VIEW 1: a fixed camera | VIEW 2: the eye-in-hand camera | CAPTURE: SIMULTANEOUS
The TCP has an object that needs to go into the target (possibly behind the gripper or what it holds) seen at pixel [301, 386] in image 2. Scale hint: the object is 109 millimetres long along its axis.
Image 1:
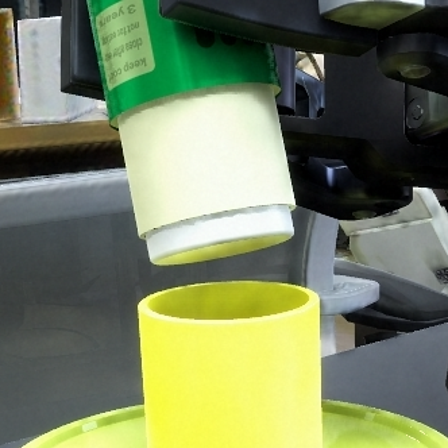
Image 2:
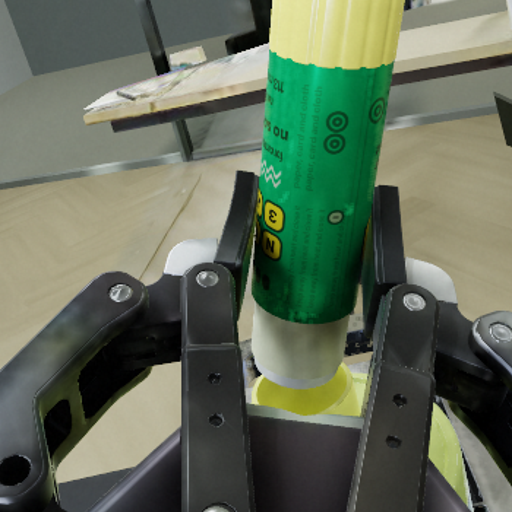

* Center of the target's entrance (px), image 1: [228, 300]
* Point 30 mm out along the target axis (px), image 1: [220, 124]
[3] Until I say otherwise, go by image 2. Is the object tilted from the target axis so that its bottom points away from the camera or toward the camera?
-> Away
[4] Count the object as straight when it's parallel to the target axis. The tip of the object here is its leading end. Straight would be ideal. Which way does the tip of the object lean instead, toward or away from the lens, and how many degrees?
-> Away from the lens, 6°
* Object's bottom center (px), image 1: [222, 251]
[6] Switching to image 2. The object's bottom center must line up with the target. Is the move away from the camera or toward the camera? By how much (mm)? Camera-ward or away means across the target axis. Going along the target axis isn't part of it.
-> 0 mm
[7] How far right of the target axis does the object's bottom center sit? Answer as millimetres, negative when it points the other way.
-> 0
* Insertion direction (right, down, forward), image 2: [0.26, 0.90, 0.36]
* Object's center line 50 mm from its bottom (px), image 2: [313, 212]
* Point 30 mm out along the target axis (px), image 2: [277, 302]
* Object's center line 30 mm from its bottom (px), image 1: [189, 79]
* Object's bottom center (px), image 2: [295, 361]
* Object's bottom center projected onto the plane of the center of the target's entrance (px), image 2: [302, 384]
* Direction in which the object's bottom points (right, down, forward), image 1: [0.18, 0.98, -0.06]
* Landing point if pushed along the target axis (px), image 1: [224, 300]
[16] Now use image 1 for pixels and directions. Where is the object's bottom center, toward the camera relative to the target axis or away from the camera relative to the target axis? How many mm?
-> 0 mm
